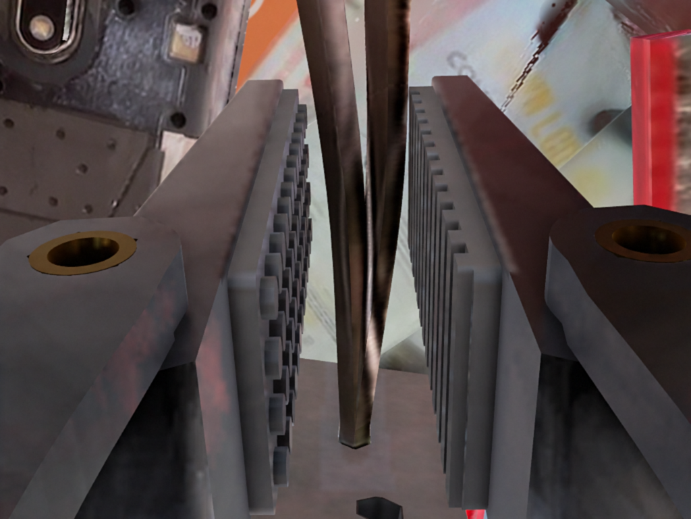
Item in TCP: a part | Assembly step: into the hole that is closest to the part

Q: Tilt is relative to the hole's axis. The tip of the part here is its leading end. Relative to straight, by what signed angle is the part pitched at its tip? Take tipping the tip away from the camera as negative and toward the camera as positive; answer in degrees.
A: -10°

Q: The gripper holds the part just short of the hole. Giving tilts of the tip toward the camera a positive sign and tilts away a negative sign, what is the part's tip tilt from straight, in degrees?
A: -10°

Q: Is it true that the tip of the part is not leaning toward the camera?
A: Yes

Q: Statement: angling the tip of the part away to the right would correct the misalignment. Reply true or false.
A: false

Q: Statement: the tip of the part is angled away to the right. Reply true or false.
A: true

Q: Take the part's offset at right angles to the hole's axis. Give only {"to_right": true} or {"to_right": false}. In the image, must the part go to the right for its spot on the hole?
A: {"to_right": true}
